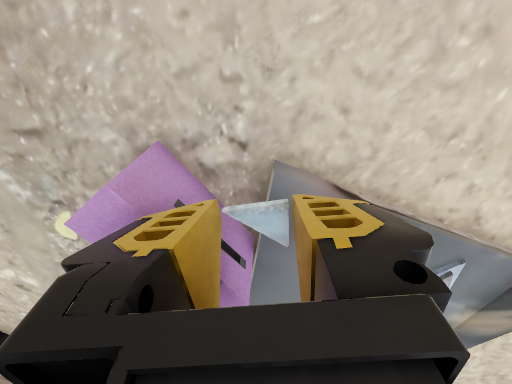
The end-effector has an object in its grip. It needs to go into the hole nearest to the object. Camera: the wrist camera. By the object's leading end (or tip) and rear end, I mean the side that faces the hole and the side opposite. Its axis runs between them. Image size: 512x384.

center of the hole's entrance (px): (213, 236)
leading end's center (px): (257, 228)
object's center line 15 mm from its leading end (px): (275, 211)
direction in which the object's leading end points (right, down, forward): [-0.61, 0.63, 0.48]
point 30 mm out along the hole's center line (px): (255, 209)
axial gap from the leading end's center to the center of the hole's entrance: 24.7 mm
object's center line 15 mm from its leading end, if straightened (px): (280, 214)
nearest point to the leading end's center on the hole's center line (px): (247, 214)
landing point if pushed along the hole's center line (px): (222, 249)

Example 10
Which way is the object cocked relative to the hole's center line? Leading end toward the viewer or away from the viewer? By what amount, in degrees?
away, 10°

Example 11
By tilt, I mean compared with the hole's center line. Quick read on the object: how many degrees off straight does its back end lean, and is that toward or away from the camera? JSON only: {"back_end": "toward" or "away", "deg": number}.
{"back_end": "toward", "deg": 10}

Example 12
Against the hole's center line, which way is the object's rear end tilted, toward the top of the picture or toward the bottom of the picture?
up

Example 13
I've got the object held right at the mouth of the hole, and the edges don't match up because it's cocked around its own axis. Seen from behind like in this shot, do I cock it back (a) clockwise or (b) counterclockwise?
a

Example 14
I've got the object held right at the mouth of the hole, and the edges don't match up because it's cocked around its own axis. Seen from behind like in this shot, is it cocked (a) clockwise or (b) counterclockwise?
b

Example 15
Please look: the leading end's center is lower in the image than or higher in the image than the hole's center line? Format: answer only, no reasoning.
lower

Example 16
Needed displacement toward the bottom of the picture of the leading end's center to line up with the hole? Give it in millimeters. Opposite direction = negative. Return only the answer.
-9.0
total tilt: 14°
